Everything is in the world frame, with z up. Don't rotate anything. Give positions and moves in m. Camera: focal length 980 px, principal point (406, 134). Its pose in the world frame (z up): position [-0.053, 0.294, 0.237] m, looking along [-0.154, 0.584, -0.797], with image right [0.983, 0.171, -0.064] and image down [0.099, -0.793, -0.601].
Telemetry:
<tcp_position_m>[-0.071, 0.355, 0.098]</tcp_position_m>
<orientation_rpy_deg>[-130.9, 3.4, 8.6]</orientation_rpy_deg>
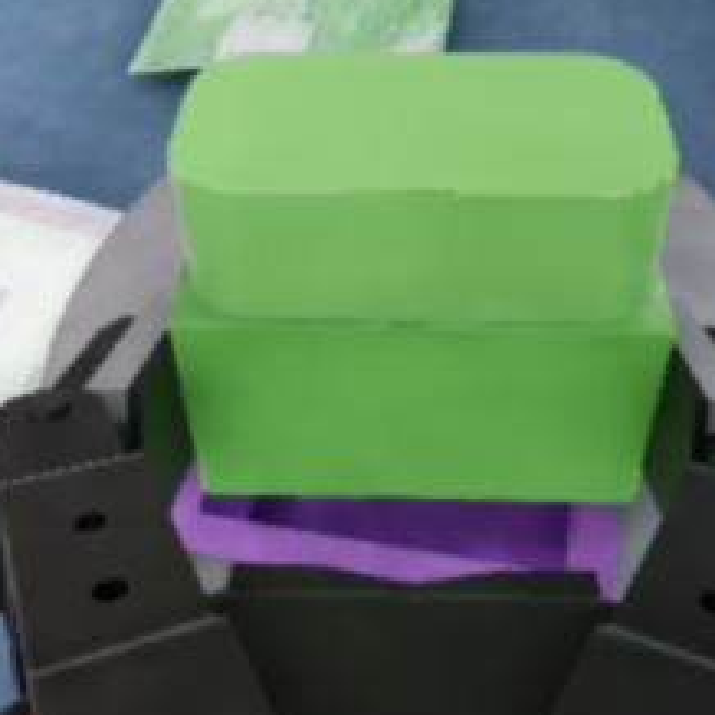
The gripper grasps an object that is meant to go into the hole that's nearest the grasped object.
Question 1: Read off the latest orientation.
[-130.9, 3.4, 8.6]

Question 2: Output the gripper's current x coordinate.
-0.071
